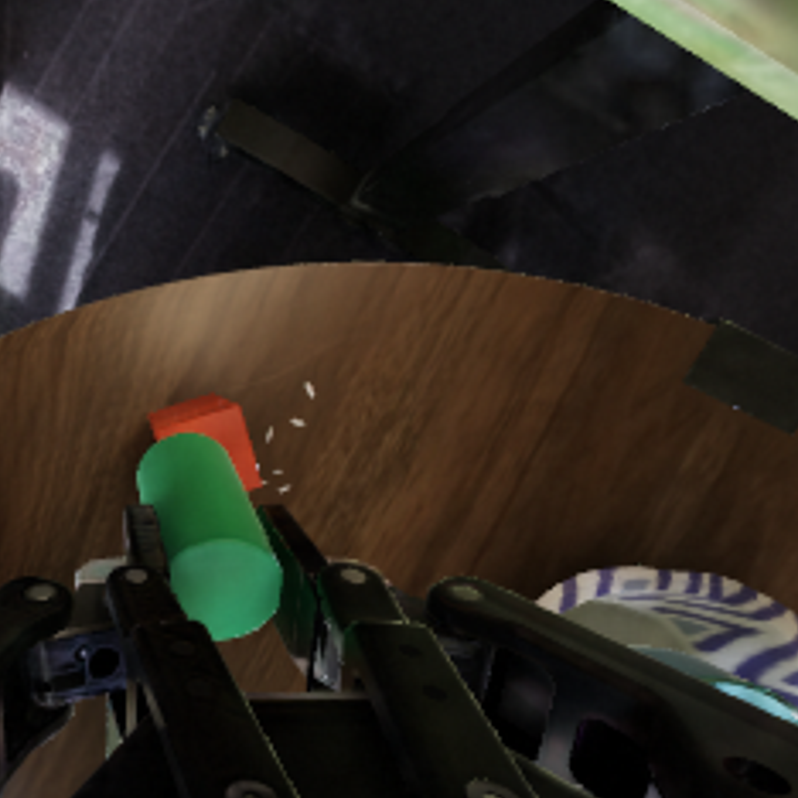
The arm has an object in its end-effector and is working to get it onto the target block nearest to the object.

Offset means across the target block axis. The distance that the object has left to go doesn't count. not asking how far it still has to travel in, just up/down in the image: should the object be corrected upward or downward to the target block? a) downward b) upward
b
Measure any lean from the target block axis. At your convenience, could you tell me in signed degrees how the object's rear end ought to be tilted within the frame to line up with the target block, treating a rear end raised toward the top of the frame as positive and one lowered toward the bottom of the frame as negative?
+16.9°
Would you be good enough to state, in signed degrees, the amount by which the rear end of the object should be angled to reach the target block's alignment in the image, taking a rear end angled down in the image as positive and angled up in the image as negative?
-16.9°
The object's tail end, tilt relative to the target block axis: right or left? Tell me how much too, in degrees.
Right, 2.8 deg
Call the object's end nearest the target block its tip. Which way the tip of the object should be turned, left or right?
It should be turned to the right.
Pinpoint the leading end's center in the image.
(184, 473)
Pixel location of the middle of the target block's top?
(209, 458)
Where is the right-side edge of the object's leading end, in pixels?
(231, 473)
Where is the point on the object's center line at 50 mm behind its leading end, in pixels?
(213, 570)
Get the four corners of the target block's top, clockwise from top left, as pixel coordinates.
(155, 429), (240, 403), (263, 486), (179, 511)
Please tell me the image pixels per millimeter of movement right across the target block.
3.0
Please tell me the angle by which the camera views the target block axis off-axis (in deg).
12.1 deg
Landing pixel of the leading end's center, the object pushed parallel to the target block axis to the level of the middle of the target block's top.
(179, 464)
